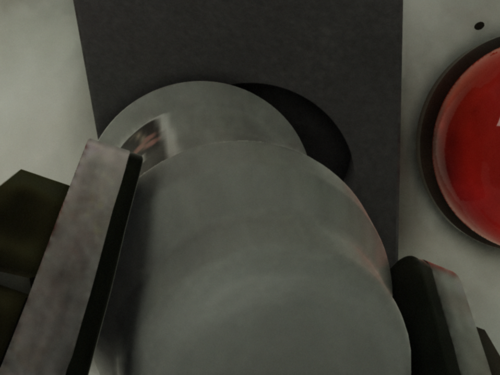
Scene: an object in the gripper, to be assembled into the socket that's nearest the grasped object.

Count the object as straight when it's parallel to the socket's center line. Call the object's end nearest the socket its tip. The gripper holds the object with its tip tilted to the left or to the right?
The tip is tilted to the left.

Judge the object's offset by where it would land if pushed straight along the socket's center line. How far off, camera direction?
2.7 mm too close to the camera.

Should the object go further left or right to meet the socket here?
right

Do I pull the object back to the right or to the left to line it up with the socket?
right

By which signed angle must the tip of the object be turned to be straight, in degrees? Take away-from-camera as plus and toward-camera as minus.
-14°
